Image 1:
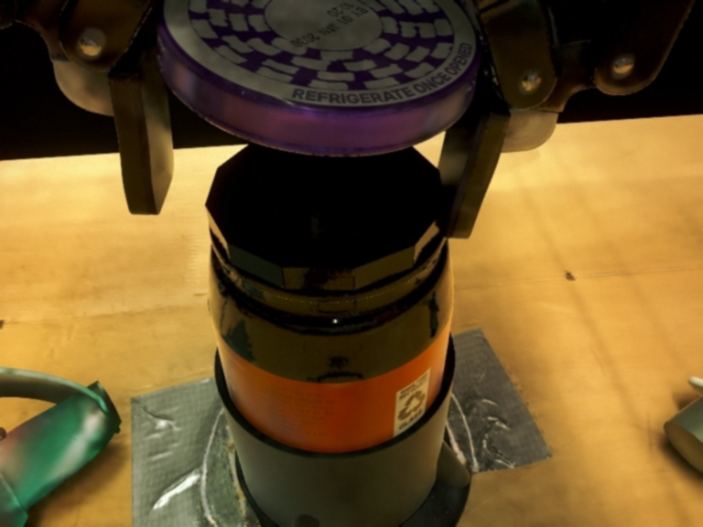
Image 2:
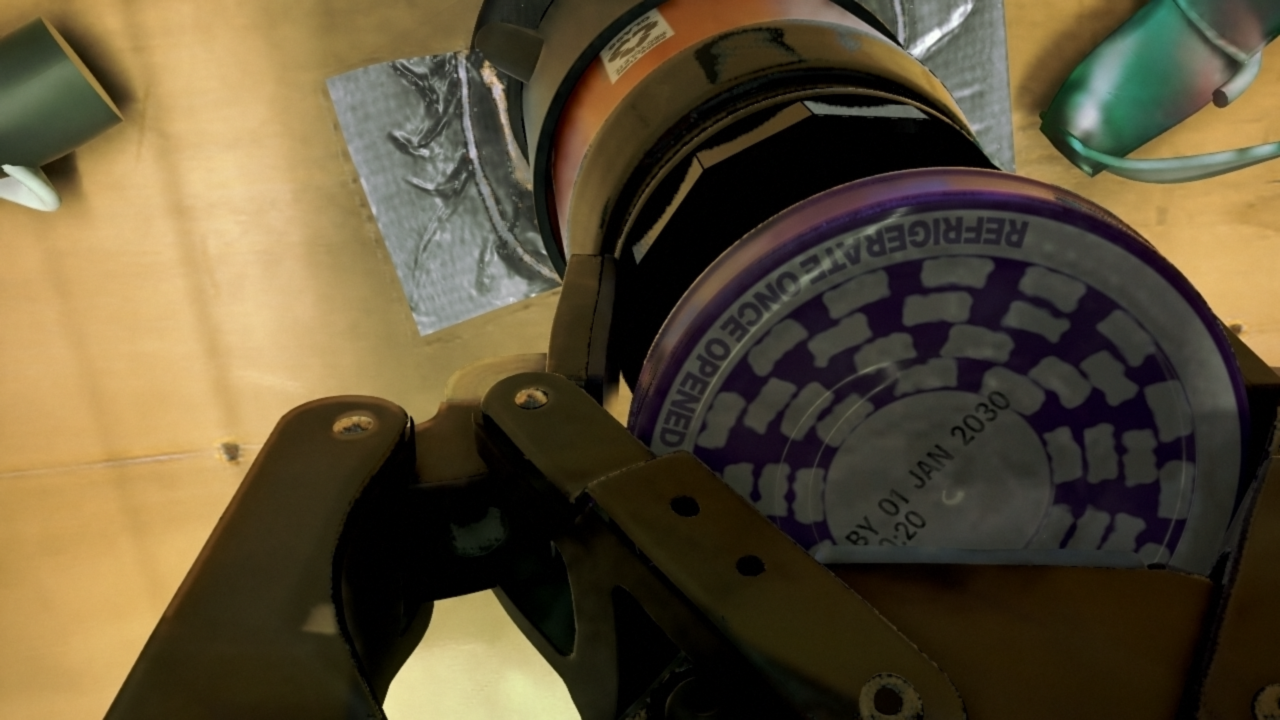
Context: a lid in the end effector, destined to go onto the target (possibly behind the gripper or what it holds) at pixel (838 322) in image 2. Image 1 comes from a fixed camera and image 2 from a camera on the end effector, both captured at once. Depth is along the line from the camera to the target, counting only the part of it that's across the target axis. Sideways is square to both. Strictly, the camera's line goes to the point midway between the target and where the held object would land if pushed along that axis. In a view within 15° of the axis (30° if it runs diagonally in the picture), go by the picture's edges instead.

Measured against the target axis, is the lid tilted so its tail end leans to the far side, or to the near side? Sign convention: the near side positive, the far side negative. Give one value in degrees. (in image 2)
9
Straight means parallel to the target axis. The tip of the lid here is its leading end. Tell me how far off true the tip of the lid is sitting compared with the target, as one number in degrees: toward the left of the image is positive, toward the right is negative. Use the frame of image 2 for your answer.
-3°
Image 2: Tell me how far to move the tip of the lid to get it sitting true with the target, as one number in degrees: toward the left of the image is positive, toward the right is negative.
3°
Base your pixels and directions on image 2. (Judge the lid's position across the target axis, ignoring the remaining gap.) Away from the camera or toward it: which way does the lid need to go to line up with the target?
toward
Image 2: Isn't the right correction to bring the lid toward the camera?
Yes
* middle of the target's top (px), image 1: (326, 186)
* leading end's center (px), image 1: (320, 55)
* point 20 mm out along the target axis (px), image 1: (322, 115)
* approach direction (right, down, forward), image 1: [0.01, 0.72, 0.70]
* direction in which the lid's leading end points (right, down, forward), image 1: [-0.13, 0.64, 0.76]
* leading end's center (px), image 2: (919, 459)
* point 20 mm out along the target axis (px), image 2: (883, 390)
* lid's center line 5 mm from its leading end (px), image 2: (929, 480)
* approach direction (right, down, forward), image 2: [-0.12, -0.45, 0.88]
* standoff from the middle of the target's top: 34 mm
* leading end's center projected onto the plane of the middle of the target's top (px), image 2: (836, 332)
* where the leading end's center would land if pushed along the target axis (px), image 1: (326, 182)
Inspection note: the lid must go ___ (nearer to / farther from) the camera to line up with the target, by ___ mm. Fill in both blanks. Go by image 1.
Nearer to, 2 mm
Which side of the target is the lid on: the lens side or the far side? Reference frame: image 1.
the far side
